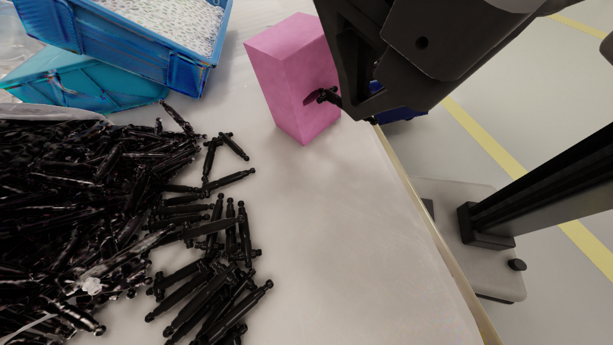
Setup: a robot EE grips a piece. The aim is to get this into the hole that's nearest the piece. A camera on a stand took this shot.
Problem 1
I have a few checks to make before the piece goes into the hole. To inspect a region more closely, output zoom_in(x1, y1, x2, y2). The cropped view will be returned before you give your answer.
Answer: zoom_in(270, 30, 400, 160)
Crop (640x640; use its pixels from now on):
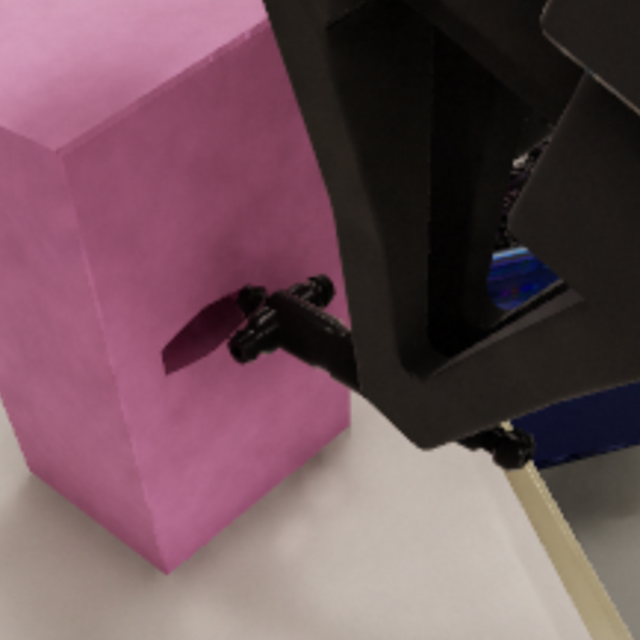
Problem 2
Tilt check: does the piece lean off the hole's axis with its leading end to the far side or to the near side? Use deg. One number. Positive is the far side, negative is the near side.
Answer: -0.9
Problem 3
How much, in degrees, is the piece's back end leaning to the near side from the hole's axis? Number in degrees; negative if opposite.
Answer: -0.9
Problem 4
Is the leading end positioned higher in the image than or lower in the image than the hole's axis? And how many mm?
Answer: 7 mm higher
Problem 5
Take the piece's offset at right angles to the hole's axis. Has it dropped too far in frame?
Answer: No
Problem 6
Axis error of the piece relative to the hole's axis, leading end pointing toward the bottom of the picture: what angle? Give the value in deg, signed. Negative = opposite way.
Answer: -1.6
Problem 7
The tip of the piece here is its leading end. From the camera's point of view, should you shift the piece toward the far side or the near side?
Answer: The near side
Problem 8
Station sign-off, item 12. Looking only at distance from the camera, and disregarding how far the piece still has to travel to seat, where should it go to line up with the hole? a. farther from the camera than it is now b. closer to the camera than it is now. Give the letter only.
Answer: b
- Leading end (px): (245, 298)
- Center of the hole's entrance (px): (208, 330)
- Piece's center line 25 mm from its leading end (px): (354, 359)
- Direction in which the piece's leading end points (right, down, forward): [-0.67, -0.59, 0.45]
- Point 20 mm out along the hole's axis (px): (291, 375)
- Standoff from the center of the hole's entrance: 3 mm
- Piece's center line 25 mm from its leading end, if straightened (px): (355, 354)
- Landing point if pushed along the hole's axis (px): (233, 291)
